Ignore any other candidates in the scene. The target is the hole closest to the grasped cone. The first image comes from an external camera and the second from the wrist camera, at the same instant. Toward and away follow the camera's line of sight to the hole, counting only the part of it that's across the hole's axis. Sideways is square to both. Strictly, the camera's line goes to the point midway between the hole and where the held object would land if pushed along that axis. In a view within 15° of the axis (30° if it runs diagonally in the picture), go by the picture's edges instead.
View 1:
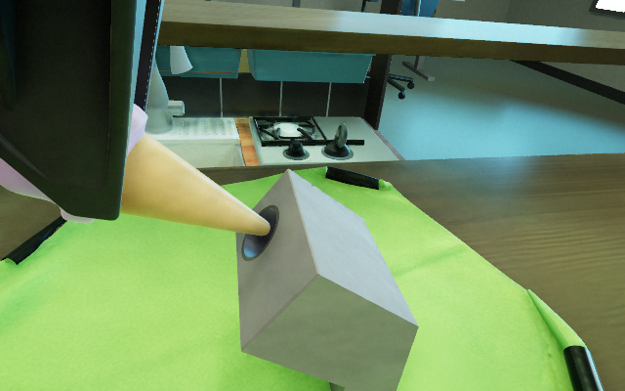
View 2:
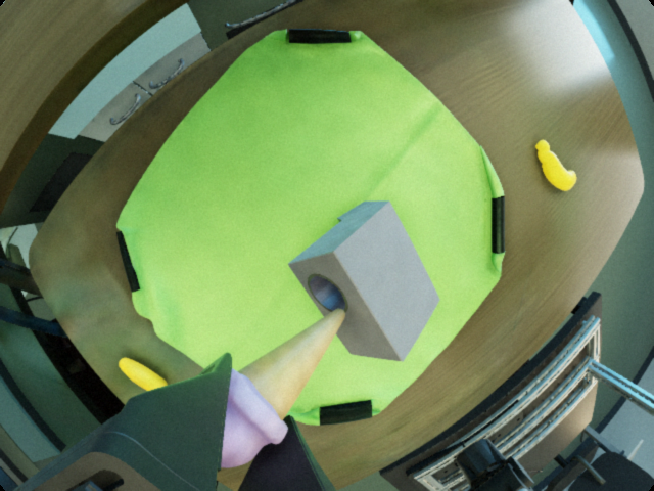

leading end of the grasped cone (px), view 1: (269, 230)
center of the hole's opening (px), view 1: (259, 232)
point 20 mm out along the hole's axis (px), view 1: (218, 210)
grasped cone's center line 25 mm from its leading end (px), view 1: (210, 206)
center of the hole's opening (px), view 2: (327, 294)
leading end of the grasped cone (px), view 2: (343, 310)
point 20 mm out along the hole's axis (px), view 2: (300, 321)
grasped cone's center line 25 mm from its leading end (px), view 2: (307, 347)
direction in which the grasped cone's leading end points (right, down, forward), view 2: [0.65, -0.57, 0.51]
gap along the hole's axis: 2.0 mm
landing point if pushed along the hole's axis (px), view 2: (345, 307)
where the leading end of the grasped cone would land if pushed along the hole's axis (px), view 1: (273, 232)
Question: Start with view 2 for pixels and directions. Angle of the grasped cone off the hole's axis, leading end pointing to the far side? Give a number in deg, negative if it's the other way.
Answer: -5.5
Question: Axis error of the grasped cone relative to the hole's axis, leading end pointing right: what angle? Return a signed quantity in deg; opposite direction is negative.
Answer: 0.4
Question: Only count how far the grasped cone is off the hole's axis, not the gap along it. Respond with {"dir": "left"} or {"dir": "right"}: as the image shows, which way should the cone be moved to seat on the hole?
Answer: {"dir": "left"}
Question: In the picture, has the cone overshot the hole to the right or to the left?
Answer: It has overshot to the right.
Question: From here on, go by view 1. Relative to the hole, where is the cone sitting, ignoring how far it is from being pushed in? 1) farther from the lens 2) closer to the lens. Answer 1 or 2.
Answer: 2
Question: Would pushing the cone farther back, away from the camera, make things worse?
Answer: No
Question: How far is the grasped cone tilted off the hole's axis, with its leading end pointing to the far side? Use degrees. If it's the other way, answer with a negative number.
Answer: -0.8
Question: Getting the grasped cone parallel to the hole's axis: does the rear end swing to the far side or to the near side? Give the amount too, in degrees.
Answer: 0.8° to the near side
